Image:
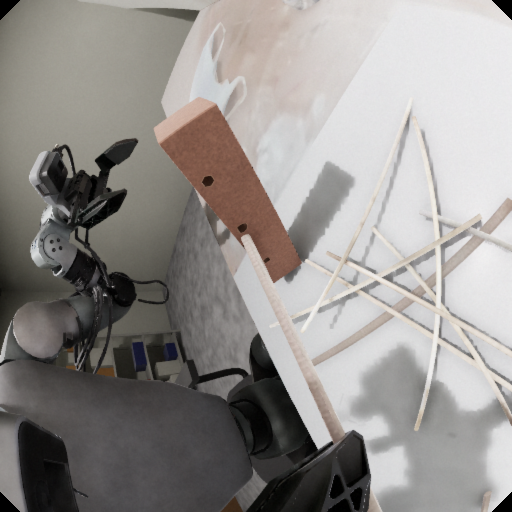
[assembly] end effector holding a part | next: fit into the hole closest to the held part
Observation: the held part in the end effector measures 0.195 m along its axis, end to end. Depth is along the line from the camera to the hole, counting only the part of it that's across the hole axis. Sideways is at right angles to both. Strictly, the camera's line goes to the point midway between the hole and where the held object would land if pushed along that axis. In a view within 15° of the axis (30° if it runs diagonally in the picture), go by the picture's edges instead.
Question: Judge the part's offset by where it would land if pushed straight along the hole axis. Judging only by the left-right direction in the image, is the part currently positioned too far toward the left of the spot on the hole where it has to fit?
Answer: Yes
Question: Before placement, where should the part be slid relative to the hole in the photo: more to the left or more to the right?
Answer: It should be slid more to the right.
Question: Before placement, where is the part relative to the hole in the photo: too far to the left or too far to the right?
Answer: It's too far to the left.
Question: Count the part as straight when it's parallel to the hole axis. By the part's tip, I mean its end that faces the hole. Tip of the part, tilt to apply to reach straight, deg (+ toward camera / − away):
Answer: 6°
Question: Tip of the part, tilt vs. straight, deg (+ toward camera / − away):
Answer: -6°
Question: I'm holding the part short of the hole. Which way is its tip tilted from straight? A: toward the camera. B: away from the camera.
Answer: B
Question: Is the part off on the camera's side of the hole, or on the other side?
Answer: the other side
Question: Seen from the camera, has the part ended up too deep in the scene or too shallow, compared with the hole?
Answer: Too deep
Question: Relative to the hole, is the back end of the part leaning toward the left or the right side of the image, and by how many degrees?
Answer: Toward the left side, 6 degrees
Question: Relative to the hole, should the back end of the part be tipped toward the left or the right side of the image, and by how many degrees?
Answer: Toward the right side, 6 degrees
